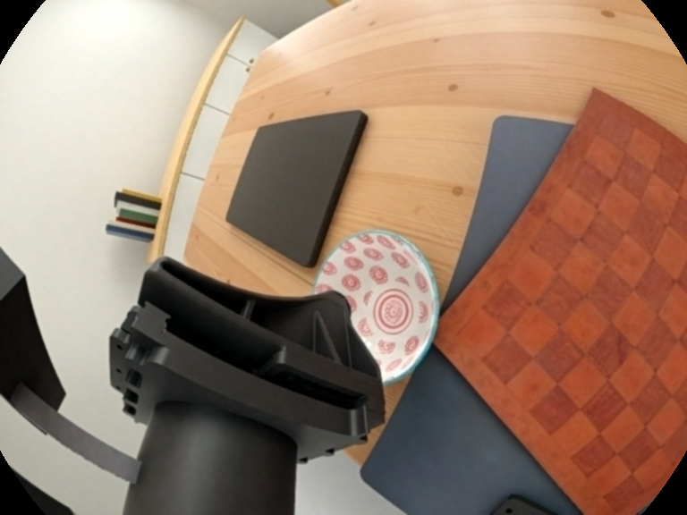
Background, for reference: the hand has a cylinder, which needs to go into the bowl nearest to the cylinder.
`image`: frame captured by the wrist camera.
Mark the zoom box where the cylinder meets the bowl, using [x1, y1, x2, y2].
[240, 180, 520, 460]
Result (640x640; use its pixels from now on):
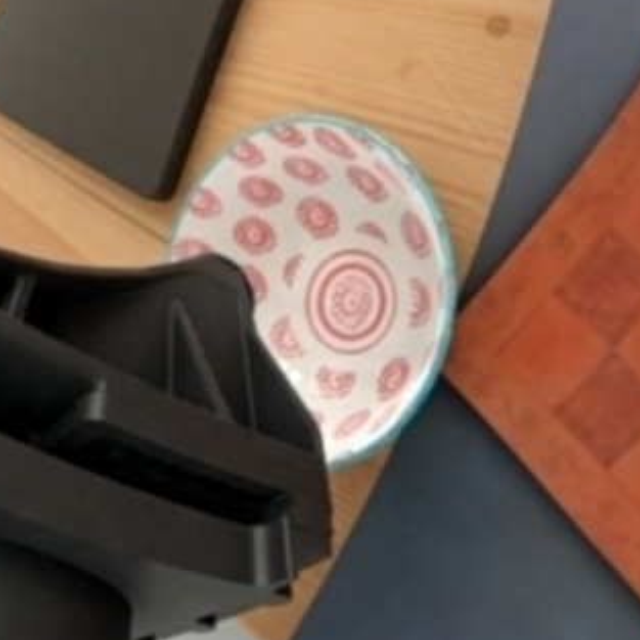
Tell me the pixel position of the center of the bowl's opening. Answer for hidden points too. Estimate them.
[283, 293]
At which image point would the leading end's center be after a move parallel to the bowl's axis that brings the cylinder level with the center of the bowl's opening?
[264, 298]
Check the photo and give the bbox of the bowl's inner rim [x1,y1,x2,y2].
[167, 123, 444, 463]
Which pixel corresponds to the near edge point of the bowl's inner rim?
[445, 294]
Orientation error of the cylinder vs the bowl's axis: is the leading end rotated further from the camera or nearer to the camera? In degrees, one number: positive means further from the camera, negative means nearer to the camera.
12
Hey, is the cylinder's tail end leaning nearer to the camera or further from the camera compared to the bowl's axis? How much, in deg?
nearer, 12 deg
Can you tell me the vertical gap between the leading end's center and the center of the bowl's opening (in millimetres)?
23.9 mm
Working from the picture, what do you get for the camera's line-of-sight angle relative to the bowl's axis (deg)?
37 deg
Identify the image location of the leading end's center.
[215, 297]
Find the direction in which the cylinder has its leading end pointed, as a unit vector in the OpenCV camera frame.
[0.48, -0.09, 0.87]
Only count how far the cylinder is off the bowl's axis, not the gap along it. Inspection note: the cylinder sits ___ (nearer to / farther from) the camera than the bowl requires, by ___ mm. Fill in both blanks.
Farther from, 8.0 mm
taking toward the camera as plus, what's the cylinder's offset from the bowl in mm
-8.0 mm
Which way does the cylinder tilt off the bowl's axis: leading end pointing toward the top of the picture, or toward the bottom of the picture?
up
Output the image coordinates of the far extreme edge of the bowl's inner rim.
[166, 290]
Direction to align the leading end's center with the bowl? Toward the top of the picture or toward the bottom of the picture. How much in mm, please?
up, 1.7 mm
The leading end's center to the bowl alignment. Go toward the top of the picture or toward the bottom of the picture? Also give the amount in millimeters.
up, 1.7 mm
